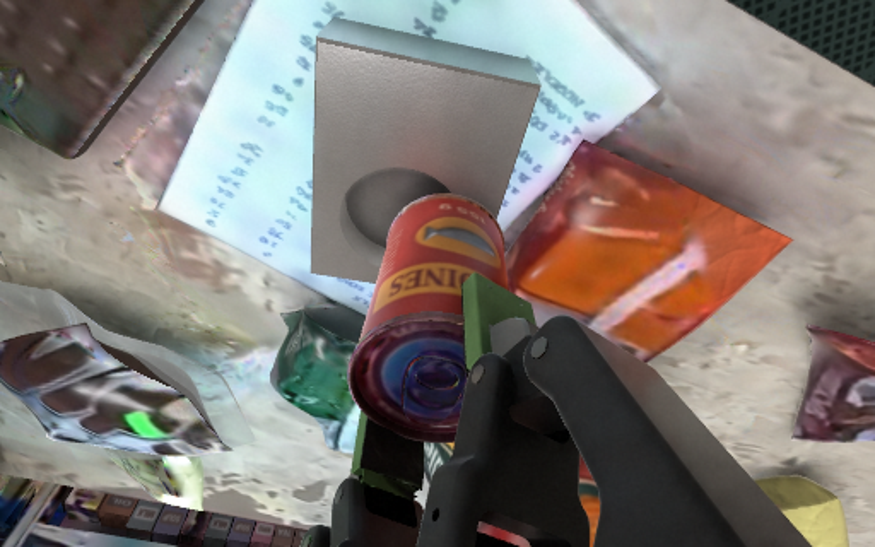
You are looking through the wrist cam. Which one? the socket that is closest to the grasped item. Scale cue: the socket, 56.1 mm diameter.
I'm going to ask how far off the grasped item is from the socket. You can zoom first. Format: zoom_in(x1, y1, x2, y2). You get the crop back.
zoom_in(280, 40, 650, 410)
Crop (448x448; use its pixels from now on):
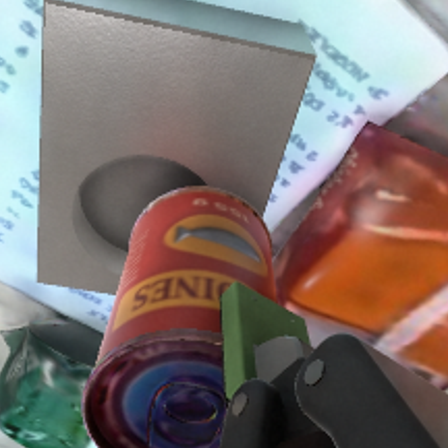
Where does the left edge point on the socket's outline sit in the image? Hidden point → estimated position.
[71, 216]
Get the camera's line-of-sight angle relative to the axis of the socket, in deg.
34
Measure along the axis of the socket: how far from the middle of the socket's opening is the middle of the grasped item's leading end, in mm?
3.5 mm
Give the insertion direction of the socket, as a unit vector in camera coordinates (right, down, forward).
[0.02, -0.64, 0.77]
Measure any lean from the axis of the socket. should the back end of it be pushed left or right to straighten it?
right
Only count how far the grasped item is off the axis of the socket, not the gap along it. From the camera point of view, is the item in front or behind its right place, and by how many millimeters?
Behind, 9.0 mm
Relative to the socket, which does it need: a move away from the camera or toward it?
toward
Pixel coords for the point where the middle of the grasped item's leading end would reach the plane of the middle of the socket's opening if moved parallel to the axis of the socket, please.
[200, 246]
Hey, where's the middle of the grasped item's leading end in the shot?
[200, 252]
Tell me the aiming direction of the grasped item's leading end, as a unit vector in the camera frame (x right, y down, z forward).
[0.06, -0.54, 0.84]
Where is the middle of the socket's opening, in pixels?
[146, 223]
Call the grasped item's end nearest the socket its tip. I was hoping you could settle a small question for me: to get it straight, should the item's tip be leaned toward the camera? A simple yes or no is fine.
Yes
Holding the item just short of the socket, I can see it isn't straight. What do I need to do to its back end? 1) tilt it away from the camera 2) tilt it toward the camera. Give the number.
1
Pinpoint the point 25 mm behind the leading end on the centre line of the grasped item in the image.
[197, 288]
